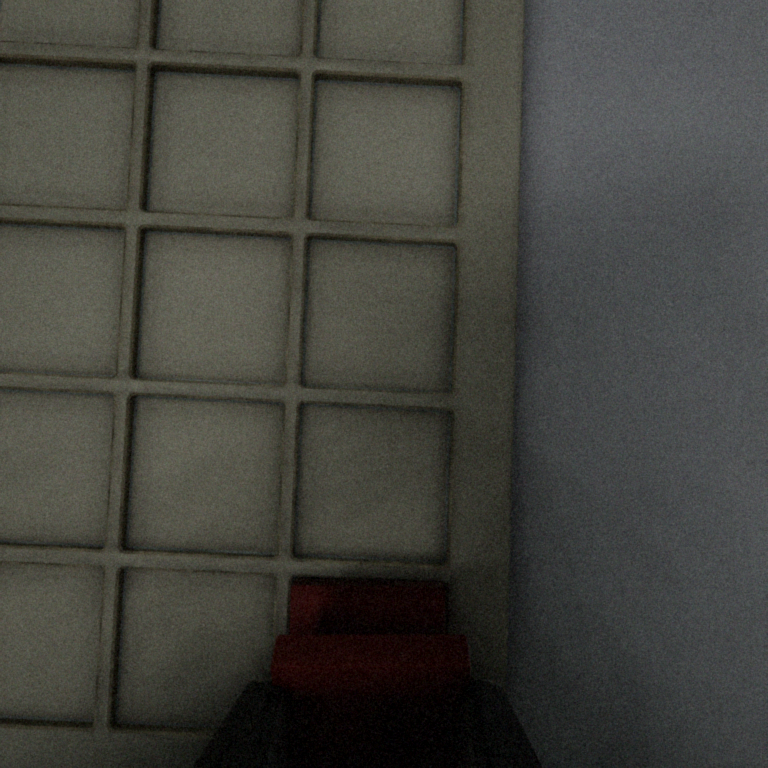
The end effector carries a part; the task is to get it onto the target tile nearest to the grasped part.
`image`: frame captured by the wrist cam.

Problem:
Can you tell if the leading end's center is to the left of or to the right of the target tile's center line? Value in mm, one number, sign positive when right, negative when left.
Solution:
1.1

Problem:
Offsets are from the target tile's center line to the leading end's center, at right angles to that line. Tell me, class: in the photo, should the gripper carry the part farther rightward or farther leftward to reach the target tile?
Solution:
It should carry it farther leftward.

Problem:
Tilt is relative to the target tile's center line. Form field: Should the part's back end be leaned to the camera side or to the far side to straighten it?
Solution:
The back end should be leaned 32° to the camera side.

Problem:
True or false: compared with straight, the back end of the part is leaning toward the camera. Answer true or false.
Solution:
false

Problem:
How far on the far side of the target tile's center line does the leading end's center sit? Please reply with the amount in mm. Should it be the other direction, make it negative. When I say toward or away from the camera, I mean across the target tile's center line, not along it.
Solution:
-0.6

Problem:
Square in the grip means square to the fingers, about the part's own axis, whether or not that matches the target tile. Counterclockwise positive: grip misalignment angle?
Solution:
+2°

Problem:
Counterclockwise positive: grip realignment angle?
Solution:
-2°

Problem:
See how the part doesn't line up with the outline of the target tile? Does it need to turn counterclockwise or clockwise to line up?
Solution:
clockwise

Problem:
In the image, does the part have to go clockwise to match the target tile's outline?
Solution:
Yes.

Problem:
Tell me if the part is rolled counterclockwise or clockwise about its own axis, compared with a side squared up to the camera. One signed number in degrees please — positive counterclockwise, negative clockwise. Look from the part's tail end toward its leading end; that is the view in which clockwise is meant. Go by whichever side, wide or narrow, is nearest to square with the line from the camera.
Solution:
2

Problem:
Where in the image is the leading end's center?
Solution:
(373, 697)

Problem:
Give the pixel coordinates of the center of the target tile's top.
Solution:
(366, 665)

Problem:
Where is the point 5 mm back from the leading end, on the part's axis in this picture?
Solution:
(372, 730)

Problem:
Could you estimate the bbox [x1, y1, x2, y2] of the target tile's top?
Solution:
[285, 583, 446, 747]

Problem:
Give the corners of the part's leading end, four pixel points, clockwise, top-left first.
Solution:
(275, 633), (467, 633), (460, 755), (289, 755)

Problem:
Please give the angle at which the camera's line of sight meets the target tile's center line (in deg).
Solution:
17°

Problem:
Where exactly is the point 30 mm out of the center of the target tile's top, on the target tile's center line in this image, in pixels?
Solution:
(363, 745)

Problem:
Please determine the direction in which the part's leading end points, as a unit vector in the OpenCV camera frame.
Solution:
[0.01, -0.48, 0.88]

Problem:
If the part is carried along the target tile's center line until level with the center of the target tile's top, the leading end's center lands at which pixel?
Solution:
(373, 661)

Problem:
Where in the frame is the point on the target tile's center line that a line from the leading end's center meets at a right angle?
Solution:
(365, 701)

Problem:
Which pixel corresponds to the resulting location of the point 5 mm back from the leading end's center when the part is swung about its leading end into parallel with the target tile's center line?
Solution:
(373, 711)
